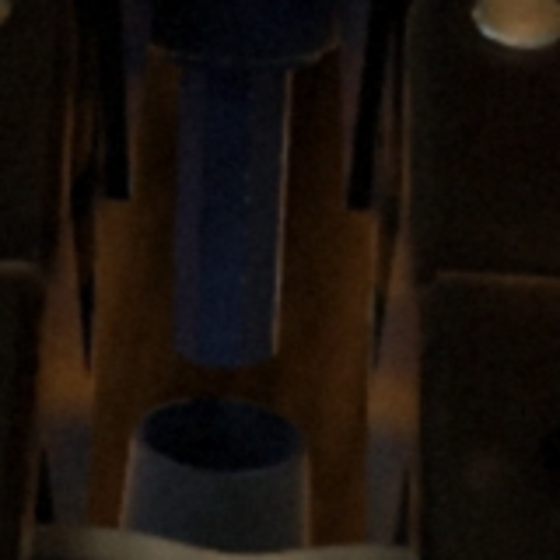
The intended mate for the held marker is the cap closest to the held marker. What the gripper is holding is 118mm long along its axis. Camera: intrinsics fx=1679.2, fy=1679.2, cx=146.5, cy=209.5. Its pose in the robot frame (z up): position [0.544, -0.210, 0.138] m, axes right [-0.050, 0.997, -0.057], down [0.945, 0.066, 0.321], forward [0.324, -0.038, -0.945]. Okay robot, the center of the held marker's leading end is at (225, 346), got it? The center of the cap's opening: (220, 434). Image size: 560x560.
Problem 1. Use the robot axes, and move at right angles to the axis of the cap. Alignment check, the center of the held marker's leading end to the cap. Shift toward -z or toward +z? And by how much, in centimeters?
0.18 cm +z
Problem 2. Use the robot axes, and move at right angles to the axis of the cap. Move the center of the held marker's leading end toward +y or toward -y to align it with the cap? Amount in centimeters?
0.01 cm +y
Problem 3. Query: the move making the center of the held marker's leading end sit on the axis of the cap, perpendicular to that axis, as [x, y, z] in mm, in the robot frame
[0.0, 0.1, 1.8]
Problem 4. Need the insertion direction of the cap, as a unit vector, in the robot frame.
[1.00, 0.00, -0.01]
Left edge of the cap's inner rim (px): (141, 428)
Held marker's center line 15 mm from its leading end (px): (232, 176)
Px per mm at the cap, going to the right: 11.9
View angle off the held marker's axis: 66°
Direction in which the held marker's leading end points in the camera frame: [-0.02, 0.94, 0.33]
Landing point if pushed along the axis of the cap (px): (219, 424)
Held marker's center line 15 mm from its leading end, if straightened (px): (237, 176)
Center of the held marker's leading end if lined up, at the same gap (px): (226, 355)
